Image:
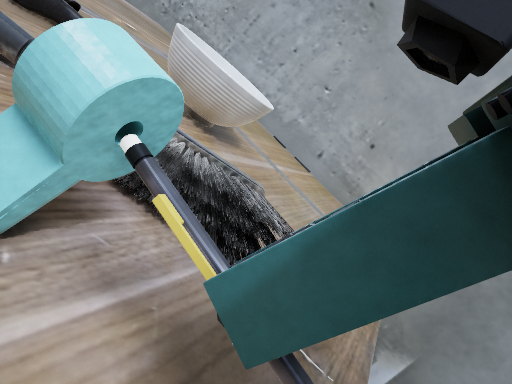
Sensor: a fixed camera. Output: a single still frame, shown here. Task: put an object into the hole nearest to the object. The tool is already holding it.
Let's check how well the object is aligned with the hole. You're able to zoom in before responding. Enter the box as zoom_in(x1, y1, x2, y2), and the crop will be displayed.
zoom_in(90, 90, 200, 200)
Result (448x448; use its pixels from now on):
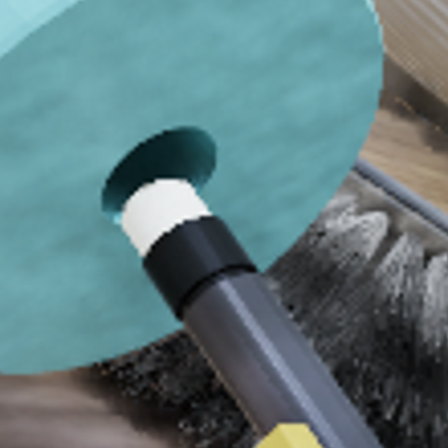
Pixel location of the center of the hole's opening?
[160, 177]
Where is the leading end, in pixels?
[152, 200]
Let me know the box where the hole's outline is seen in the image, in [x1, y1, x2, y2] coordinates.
[101, 126, 217, 227]
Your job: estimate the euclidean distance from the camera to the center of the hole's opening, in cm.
13.3 cm
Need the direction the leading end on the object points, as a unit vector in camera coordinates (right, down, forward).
[-0.59, -0.77, 0.23]
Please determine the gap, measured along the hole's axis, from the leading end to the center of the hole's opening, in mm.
3.0 mm
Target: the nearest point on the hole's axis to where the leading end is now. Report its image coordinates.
[181, 202]
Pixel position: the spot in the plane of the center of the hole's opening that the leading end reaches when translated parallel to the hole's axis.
[131, 175]
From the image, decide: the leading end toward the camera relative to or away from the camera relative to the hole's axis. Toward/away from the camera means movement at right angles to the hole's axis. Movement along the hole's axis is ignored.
toward
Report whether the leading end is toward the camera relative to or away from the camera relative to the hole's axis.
toward
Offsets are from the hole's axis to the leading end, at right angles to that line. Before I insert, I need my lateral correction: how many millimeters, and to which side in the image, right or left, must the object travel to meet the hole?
1.7 mm, right
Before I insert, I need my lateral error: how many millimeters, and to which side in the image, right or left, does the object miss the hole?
1.7 mm, left
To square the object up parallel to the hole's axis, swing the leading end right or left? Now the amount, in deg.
left, 5°
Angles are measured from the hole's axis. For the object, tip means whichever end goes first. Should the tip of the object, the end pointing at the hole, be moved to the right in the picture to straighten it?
No
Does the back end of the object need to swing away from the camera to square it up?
No
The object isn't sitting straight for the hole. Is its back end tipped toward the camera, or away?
Away
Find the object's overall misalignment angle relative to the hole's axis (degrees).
6°
